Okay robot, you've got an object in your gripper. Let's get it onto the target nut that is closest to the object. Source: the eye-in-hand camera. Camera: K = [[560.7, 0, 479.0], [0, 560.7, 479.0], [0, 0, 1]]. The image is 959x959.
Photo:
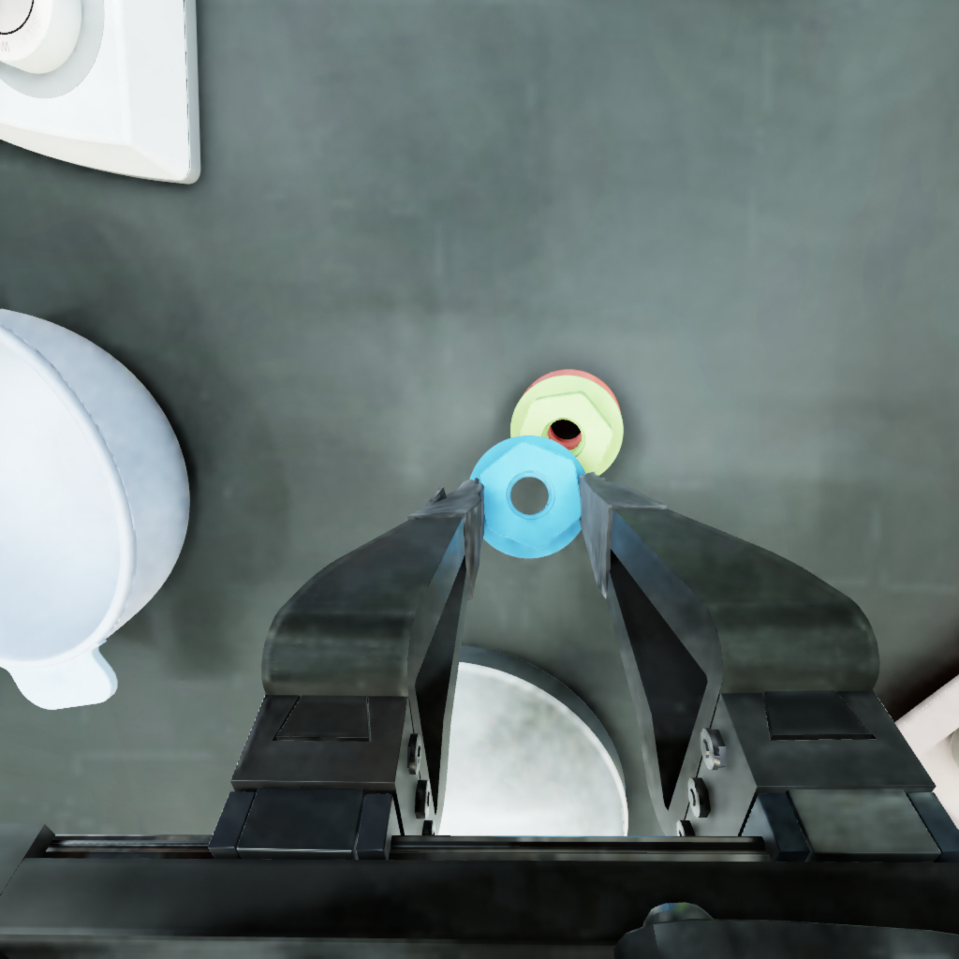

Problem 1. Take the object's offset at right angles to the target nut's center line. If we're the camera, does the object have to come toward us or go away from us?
toward us

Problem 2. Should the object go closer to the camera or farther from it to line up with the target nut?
Closer

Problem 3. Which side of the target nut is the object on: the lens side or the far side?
the far side

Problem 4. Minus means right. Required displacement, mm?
-3 mm

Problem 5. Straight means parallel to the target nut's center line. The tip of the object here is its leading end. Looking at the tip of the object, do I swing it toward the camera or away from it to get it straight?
Toward

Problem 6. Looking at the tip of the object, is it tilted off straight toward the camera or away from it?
Away

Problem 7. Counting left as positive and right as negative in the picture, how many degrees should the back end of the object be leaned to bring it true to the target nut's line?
2°

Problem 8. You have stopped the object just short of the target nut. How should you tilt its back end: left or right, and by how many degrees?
Left, 2°
